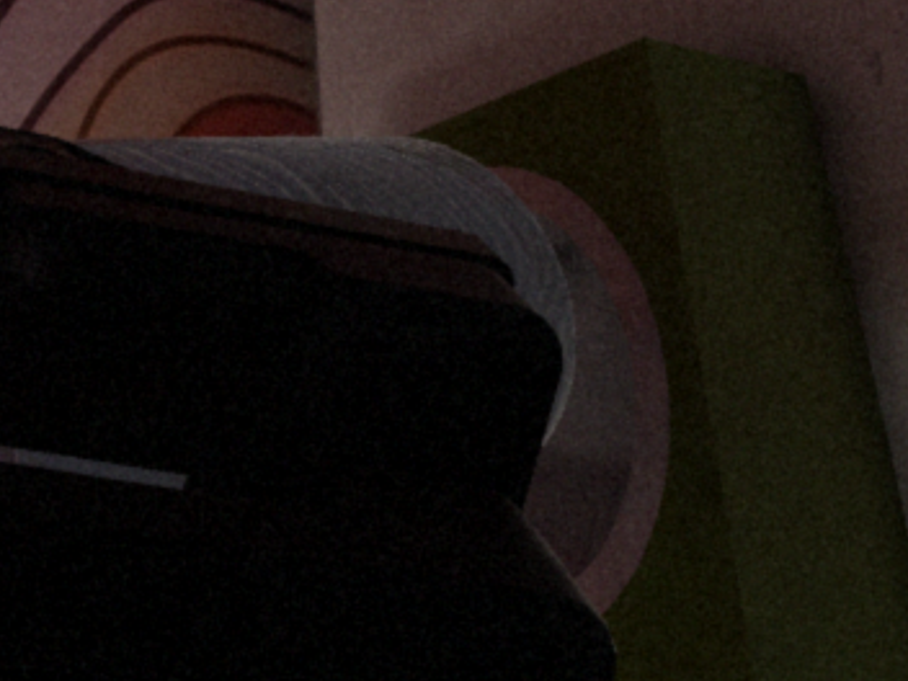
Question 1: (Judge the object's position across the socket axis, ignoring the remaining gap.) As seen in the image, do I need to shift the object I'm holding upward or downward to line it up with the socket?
downward
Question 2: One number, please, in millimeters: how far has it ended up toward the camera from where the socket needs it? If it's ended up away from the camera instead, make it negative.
-5.9 mm
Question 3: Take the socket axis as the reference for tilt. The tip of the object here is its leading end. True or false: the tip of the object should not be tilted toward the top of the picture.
True
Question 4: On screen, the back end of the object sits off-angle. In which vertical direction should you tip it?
Up
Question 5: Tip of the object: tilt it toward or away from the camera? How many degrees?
Toward, 20°
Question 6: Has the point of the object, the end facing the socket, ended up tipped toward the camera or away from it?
Away from it
